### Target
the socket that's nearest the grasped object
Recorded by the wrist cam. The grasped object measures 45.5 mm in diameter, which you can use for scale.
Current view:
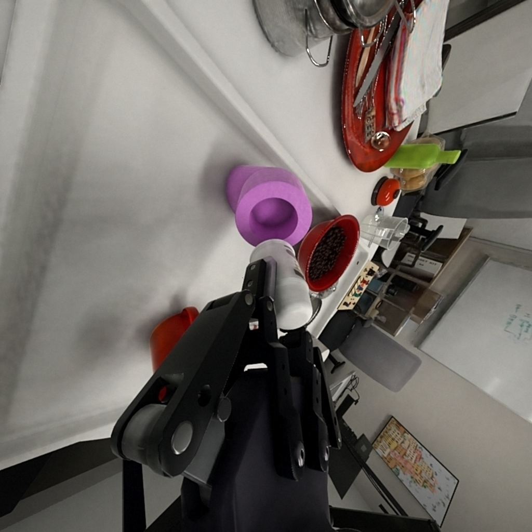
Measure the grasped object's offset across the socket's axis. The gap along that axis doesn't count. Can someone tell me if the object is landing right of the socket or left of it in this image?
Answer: It's landing left of it.

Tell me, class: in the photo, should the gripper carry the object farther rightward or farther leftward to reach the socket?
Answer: It should carry it farther rightward.

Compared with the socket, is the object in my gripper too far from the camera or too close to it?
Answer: It's too far from the camera.

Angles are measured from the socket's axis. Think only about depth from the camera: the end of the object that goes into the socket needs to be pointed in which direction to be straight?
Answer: Toward the camera

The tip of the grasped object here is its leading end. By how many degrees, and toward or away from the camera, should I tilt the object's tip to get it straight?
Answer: 6.3 degrees, toward the camera.

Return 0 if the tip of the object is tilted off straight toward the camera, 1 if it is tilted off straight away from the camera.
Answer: 1

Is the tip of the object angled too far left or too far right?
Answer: Too far left

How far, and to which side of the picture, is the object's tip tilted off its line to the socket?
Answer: 11.1° to the left

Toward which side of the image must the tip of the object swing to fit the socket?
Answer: Right
